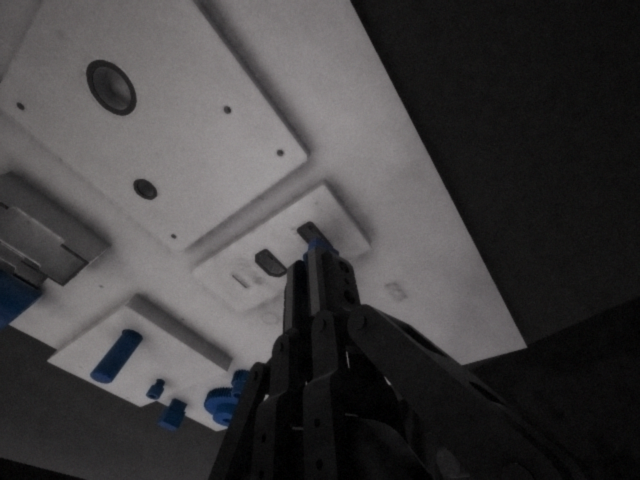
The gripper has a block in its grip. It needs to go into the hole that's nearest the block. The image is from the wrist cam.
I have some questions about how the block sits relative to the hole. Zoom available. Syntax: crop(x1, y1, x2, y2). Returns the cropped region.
crop(280, 170, 380, 270)
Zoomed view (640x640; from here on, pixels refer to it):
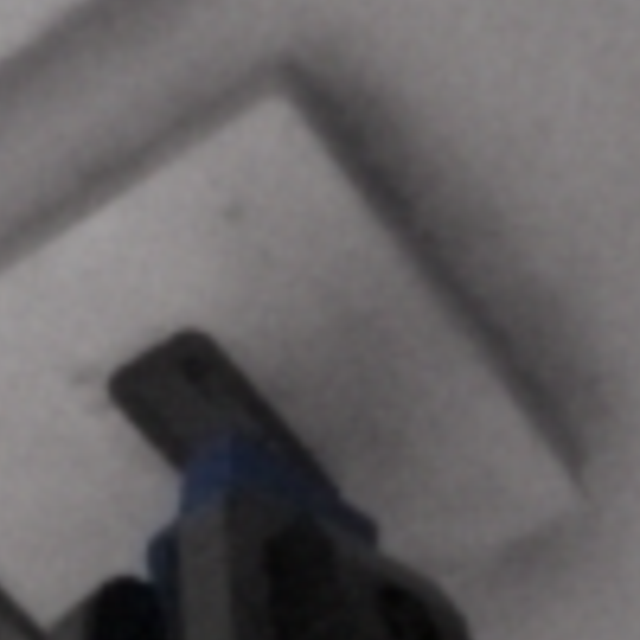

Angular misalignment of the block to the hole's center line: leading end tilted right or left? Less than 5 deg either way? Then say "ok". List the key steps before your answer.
Leading end at (283, 493)
10 mm back along its center line: (278, 572)
If it were straight, that would be at (276, 561)
The difference has a component of 3.7 px right
At about 11.65 px/mm, that's 3.7 / 11.65 = 0.3 mm
Its rear end leans asin(0.3 / 10) = 2° that way, so its leading end points left
So: ok

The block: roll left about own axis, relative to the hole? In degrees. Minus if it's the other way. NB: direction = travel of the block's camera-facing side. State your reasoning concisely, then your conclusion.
Across its leading end, its midline runs from (208, 440) to (355, 542)
Matched to the hole, that would run from (223, 430) to (340, 551)
So it's rolled about 12° left
So: 12
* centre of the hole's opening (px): (225, 442)
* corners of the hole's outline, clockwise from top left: (129, 388), (193, 349), (318, 495), (254, 529)
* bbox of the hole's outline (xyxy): [129, 349, 318, 529]
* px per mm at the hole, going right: 10.6
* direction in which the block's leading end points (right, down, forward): [0.06, -0.66, 0.75]
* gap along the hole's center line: 7.8 mm
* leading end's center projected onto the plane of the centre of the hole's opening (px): (288, 444)
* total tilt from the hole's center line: 7 deg
